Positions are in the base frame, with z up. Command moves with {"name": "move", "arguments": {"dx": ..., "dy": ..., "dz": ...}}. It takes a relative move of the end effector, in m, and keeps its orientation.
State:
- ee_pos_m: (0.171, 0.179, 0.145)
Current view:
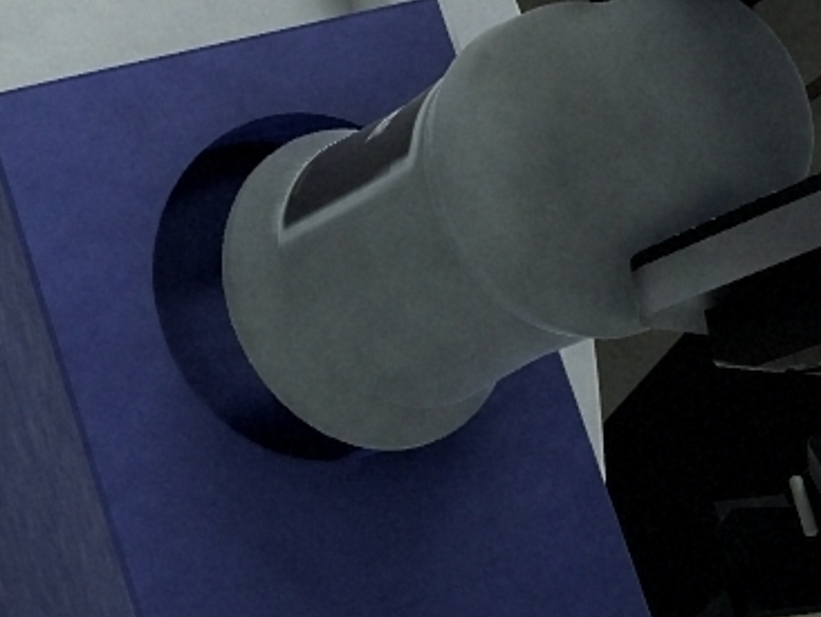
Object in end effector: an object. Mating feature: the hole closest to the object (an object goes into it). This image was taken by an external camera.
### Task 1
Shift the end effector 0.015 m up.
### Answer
{"name": "move", "arguments": {"dx": 0.000, "dy": 0.000, "dz": 0.015}}
